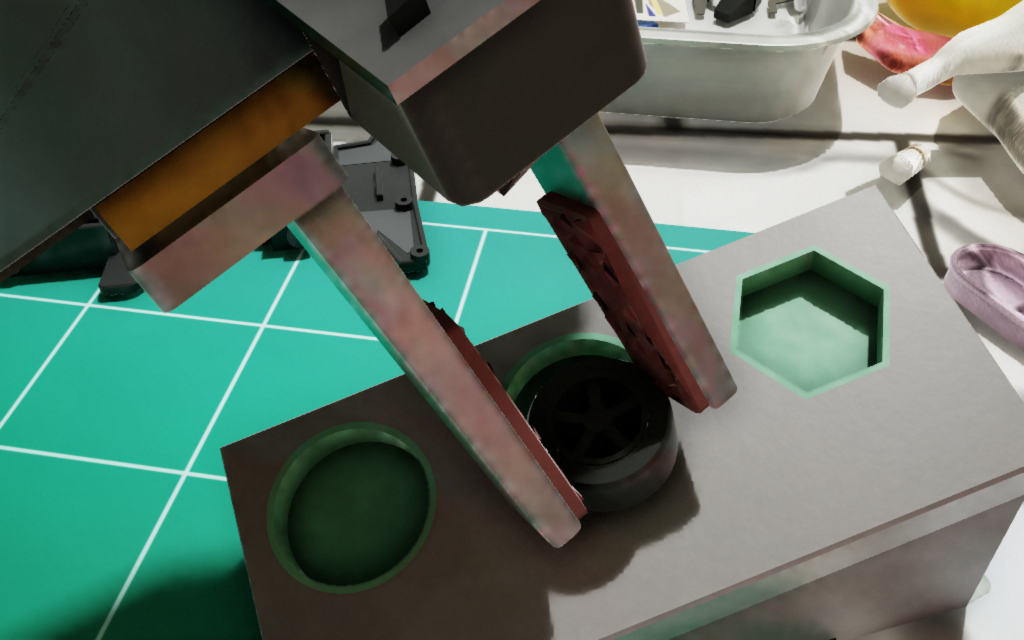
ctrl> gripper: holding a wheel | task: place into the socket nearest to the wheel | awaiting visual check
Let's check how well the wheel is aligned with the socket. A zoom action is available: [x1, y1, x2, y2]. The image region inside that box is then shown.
[440, 180, 880, 620]
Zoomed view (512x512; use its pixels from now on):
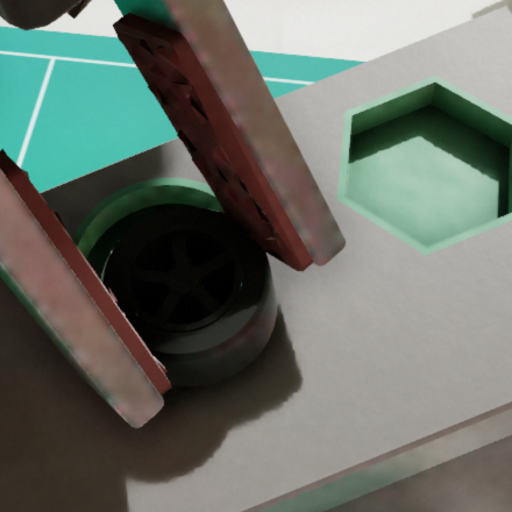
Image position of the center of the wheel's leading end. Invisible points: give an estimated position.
(194, 311)
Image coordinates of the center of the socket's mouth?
(164, 269)
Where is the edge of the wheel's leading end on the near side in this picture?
(214, 386)
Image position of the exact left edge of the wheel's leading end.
(115, 333)
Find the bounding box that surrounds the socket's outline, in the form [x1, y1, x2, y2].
[72, 185, 258, 359]
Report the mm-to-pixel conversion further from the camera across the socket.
6.0
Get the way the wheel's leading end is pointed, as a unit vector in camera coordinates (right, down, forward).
[0.23, 0.53, 0.81]
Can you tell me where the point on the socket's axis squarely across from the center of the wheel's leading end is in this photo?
(162, 261)
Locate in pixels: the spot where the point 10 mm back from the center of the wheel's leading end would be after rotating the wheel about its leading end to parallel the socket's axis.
(188, 287)
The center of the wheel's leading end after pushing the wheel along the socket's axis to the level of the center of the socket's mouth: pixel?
(196, 318)
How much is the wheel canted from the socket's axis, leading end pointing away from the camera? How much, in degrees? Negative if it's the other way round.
-6
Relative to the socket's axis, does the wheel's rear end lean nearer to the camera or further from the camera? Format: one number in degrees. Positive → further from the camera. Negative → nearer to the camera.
+6
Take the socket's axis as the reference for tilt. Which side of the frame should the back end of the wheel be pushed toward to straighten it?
Right
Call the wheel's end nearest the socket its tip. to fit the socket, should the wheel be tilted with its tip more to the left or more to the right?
left
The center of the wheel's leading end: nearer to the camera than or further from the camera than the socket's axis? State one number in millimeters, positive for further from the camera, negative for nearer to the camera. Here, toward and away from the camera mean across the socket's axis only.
-9.0
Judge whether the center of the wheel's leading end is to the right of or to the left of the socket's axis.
Right
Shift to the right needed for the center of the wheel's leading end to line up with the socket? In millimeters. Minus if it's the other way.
-2.8
